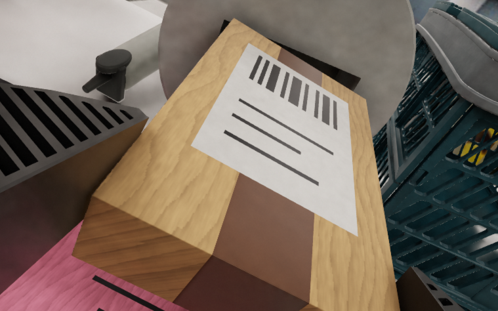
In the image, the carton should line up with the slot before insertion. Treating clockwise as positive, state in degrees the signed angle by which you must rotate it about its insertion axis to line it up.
-6.4°
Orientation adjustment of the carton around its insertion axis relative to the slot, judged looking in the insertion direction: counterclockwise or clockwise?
counterclockwise
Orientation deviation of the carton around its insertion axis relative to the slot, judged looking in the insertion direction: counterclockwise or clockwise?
clockwise
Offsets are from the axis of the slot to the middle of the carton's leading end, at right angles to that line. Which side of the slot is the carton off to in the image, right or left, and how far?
Right, 1.3 mm
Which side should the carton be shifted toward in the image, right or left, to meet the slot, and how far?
Left, 1.3 mm
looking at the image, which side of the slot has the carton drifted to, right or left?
right
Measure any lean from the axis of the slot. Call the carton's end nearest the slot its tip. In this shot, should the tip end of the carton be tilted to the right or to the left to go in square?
It should be tilted to the left.
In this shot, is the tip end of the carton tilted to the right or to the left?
It's tilted to the right.
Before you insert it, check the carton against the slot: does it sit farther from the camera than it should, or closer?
Farther
